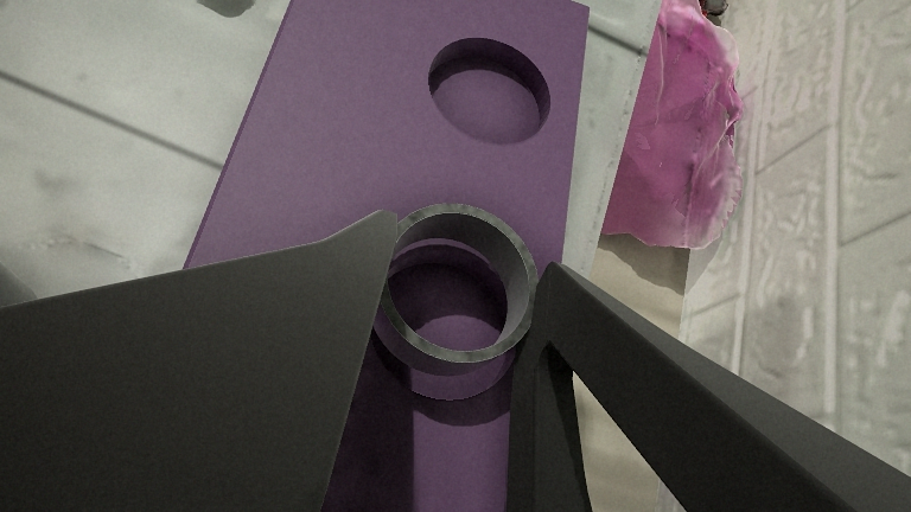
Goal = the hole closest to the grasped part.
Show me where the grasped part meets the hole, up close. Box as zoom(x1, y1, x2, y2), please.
zoom(250, 90, 620, 460)
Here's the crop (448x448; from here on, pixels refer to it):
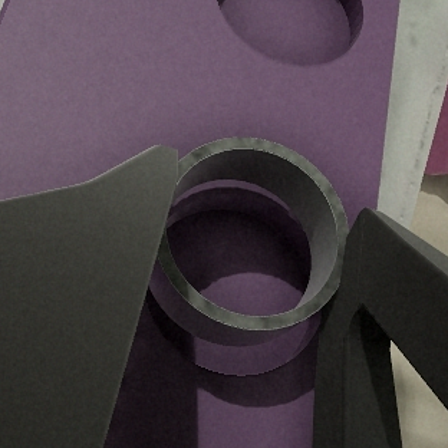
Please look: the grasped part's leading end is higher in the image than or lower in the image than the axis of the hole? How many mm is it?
Higher, 3.1 mm
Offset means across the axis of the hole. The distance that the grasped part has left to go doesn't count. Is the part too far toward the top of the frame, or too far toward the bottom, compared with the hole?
Too far toward the top
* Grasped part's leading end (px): (234, 253)
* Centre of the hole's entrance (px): (237, 280)
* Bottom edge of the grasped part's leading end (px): (234, 346)
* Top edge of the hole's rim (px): (238, 194)
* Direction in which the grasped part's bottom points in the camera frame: [-0.25, 0.37, 0.89]
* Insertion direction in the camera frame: [-0.26, 0.37, 0.89]
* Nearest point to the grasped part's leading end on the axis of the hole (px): (242, 274)
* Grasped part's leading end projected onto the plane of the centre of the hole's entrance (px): (230, 260)
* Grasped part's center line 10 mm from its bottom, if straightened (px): (252, 230)
